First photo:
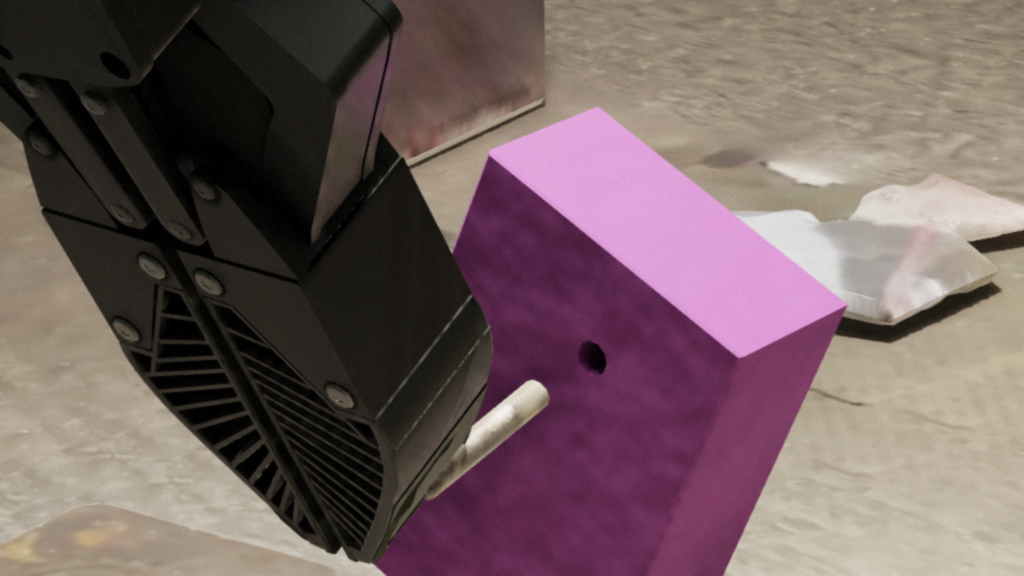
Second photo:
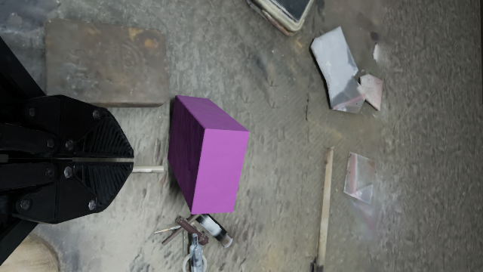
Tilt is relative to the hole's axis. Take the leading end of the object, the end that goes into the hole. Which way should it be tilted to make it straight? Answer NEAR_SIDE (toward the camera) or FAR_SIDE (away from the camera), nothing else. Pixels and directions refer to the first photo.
FAR_SIDE
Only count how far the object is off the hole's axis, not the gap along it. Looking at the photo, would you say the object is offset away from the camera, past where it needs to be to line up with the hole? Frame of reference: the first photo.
No
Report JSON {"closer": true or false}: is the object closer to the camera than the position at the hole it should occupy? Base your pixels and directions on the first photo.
{"closer": true}
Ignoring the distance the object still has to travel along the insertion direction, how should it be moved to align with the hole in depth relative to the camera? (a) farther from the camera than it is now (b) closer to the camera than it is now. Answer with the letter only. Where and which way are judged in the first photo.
a
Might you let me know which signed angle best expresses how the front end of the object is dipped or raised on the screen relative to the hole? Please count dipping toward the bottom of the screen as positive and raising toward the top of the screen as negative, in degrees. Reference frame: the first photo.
-10.3°
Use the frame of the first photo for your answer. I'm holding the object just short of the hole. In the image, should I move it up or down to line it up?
up
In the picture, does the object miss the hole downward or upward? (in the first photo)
It misses downward in the picture.
